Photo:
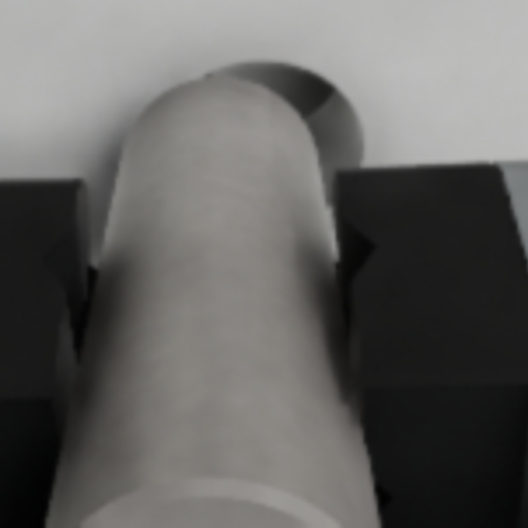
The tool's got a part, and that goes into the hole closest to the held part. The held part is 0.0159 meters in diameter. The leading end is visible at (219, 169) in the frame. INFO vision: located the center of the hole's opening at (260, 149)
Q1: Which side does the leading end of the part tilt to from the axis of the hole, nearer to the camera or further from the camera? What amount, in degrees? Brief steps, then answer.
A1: Leading end at (219, 169)
30 mm back along its center line: (215, 387)
If it were straight, that would be at (222, 496)
The difference has a component of 94.6 px nearer to the camera
At about 12.52 px/mm, that's 94.6 / 12.52 = 7.6 mm
Its rear end leans asin(7.6 / 30) = 15° that way, so its leading end points further from the camera
Final answer: 15 degrees further
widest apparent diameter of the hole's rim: 204 px
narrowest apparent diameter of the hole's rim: 164 px
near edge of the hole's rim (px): (257, 62)
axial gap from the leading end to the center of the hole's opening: 2.6 mm
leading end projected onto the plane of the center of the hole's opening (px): (219, 148)
